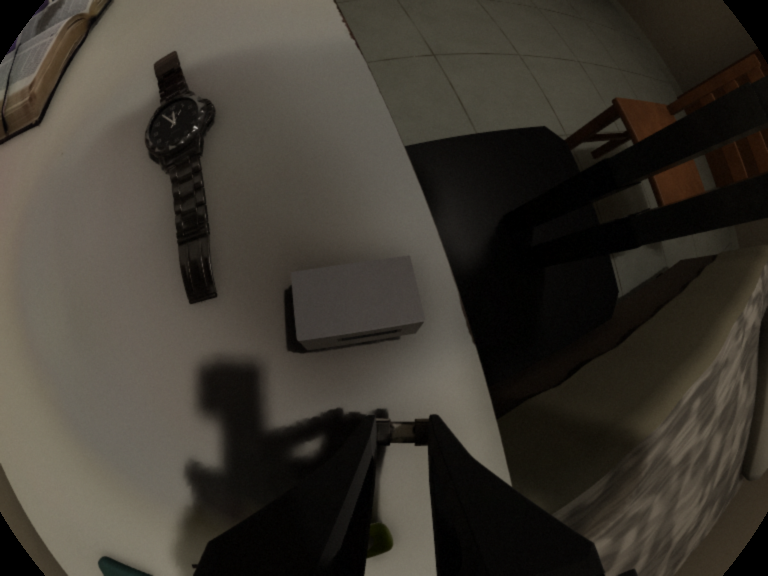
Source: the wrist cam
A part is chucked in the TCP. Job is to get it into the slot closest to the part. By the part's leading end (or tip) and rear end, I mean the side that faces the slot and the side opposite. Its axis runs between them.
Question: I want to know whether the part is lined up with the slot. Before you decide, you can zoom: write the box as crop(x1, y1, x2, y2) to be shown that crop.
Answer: crop(260, 290, 460, 490)
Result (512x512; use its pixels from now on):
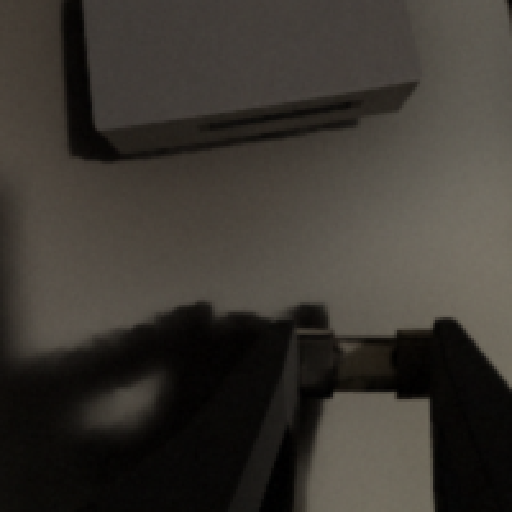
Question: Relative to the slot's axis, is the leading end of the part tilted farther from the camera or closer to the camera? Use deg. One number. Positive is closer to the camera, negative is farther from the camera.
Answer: -9
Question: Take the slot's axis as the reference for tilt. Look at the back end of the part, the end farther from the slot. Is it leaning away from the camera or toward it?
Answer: Toward it
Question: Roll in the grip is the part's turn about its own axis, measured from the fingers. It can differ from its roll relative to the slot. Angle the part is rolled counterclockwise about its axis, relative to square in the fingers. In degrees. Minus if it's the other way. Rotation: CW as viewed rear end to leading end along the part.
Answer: -1
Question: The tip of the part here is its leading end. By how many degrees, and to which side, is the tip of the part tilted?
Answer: 12° to the right
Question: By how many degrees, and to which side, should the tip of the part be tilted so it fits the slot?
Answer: 12° to the left
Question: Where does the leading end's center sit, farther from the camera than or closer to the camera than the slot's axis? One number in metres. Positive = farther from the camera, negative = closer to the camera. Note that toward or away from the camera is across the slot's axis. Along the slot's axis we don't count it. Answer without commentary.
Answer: 0.0027
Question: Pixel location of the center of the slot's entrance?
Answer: [281, 116]
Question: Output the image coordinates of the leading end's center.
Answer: [365, 329]
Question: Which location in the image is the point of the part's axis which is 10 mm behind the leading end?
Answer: [364, 396]
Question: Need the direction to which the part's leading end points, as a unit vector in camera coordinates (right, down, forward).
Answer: [0.02, -0.87, 0.49]
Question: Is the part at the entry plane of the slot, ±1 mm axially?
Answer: No
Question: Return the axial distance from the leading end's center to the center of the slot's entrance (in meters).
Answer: 0.0338
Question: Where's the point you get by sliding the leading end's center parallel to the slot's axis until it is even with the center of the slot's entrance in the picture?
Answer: [322, 112]
